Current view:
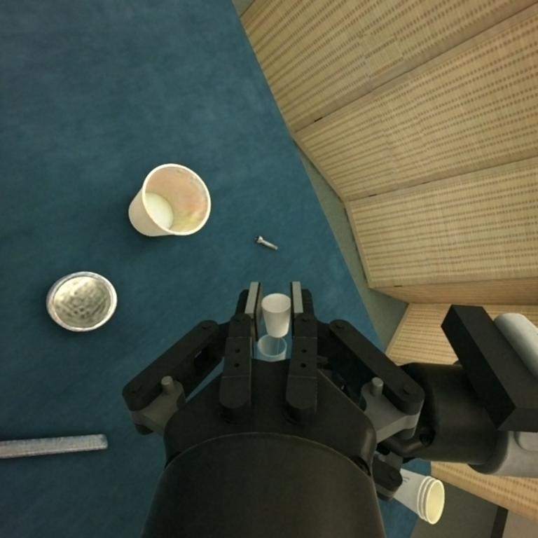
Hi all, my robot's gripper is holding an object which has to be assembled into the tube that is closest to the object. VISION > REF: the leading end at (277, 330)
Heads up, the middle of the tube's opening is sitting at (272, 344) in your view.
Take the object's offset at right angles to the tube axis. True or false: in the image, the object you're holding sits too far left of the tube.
False

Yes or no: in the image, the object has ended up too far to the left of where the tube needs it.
No

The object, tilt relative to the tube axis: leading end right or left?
right

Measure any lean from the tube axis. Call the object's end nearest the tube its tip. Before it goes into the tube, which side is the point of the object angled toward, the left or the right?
It's angled toward the right.

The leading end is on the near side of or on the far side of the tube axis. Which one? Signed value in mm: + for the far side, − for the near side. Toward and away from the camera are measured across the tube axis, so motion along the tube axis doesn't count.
+9

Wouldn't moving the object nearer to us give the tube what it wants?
Yes
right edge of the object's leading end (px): (288, 330)
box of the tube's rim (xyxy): [259, 335, 285, 354]
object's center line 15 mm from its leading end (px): (276, 314)
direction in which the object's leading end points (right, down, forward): [0.04, 0.84, 0.54]
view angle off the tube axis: 41.5 deg
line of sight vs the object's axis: 46.6 deg
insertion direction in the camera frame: [-0.05, 0.81, 0.58]
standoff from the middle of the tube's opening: 6 mm
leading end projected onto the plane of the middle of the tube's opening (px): (276, 336)
